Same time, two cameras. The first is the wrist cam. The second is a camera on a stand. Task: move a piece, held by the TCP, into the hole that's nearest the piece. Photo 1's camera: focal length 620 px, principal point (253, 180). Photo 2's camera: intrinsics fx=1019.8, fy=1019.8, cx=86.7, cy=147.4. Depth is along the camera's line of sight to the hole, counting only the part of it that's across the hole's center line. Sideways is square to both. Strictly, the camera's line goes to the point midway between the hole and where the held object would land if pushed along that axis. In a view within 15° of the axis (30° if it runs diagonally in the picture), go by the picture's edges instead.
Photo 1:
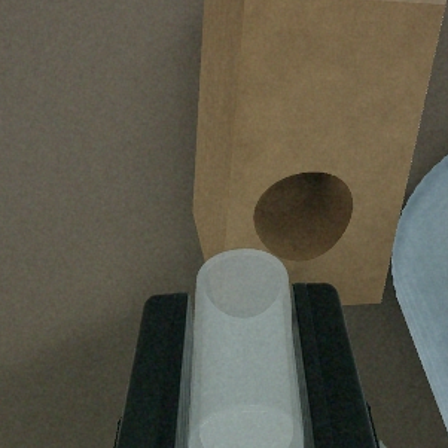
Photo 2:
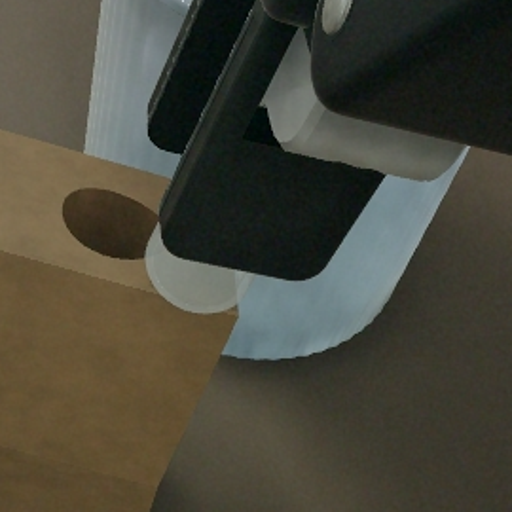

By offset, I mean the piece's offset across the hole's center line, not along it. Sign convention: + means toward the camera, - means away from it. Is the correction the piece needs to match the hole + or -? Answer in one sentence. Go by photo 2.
The correction is -.
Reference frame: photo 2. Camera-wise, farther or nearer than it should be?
Nearer
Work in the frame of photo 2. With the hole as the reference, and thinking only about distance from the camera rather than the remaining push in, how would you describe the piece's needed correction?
Further from the camera
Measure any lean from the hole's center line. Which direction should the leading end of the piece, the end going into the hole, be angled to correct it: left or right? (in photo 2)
right
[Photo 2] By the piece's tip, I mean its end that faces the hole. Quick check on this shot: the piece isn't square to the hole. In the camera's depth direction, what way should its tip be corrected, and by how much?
Toward the camera, 10°
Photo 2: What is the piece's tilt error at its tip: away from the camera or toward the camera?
The tip is off by 10° away from the camera.
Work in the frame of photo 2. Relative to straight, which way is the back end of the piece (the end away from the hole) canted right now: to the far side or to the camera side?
Camera side
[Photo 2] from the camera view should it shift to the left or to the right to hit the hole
to the left
